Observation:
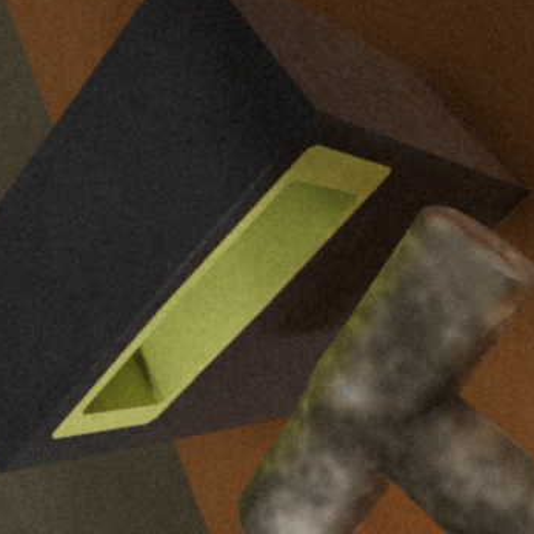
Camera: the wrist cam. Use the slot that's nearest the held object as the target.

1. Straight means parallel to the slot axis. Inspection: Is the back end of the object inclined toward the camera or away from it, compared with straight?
The back end is inclined 1.7° toward the camera.

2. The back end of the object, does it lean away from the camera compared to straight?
No

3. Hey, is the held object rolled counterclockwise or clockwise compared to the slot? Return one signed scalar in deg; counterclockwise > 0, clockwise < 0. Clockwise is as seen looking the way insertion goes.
0.3

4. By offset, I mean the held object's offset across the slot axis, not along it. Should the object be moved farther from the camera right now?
Yes

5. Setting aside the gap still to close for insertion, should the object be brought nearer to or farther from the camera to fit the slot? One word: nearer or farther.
farther

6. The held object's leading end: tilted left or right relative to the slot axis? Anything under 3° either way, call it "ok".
Left

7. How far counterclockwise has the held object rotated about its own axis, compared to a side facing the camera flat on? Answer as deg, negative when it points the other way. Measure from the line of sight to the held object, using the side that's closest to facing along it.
24.5
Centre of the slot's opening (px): (217, 307)
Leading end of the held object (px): (331, 353)
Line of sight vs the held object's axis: 71.9°
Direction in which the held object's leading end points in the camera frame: [-0.71, -0.58, 0.40]
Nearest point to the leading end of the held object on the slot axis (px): (275, 403)
